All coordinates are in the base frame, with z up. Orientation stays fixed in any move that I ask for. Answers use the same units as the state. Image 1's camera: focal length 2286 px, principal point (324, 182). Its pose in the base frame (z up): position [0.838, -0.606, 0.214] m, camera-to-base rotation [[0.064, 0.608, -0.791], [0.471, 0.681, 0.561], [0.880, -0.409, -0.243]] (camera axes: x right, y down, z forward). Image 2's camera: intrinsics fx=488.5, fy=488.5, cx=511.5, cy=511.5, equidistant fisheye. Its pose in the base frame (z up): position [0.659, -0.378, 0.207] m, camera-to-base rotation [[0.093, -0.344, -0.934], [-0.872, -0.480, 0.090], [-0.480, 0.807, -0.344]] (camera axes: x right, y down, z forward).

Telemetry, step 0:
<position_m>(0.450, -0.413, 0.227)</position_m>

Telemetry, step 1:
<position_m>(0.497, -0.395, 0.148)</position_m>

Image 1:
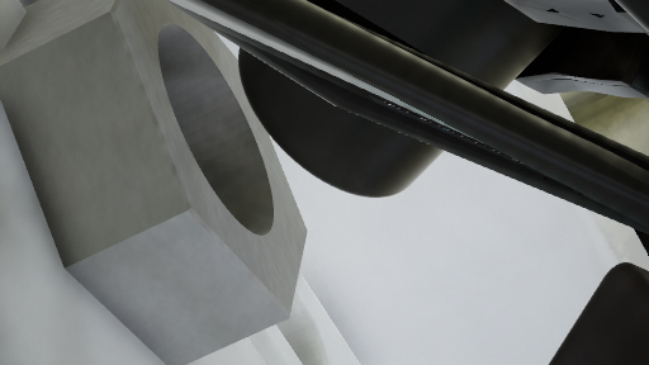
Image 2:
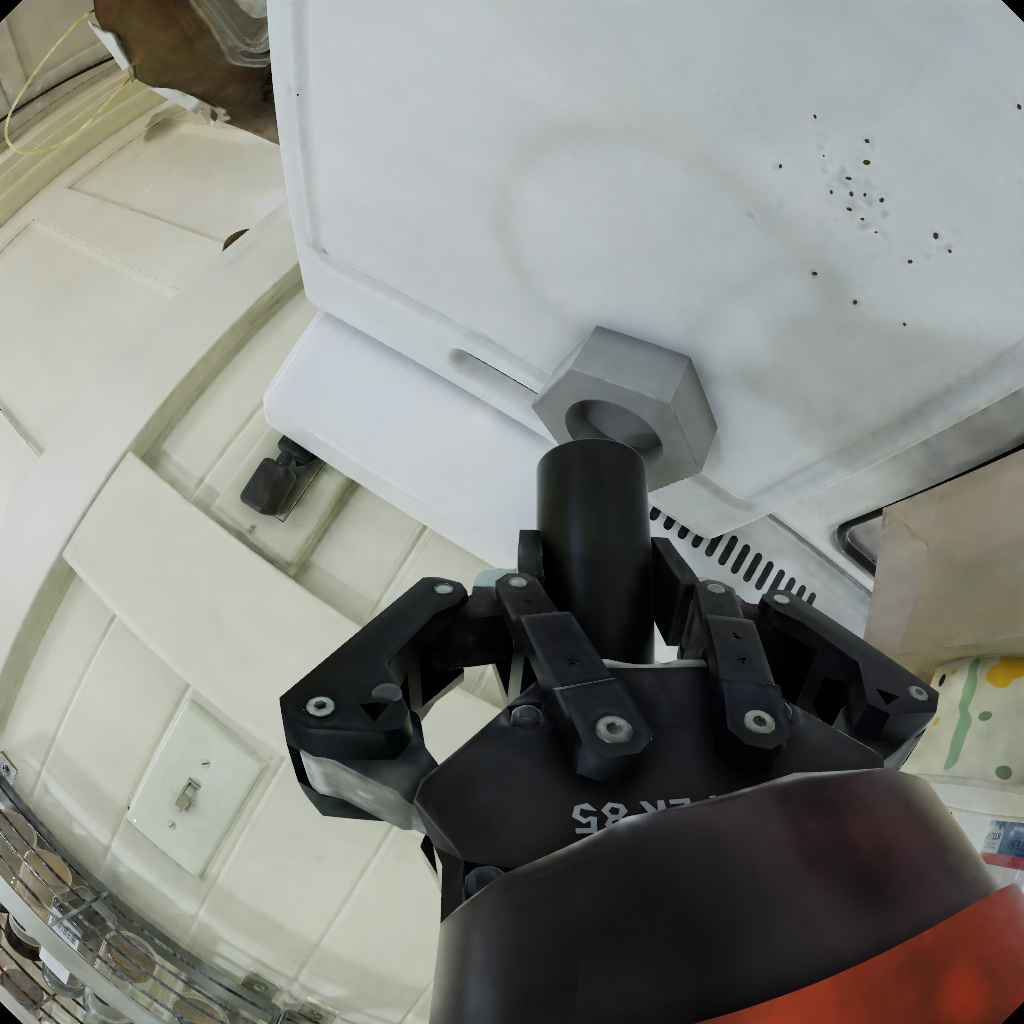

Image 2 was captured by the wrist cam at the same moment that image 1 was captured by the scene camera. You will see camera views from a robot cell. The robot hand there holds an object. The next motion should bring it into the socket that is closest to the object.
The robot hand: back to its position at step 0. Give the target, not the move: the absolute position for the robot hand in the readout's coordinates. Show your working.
Now at (0.497, -0.395, 0.148)
Move by (-0.047, -0.018, 0.079)
x: 0.497 - 0.047 = 0.450
y: -0.395 - 0.018 = -0.413
z: 0.148 + 0.079 = 0.227
Answer: (0.450, -0.413, 0.227)
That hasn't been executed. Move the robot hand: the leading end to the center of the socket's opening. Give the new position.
(0.490, -0.397, 0.127)
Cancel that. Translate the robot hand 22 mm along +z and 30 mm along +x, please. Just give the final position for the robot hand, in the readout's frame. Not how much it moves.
(0.527, -0.395, 0.170)
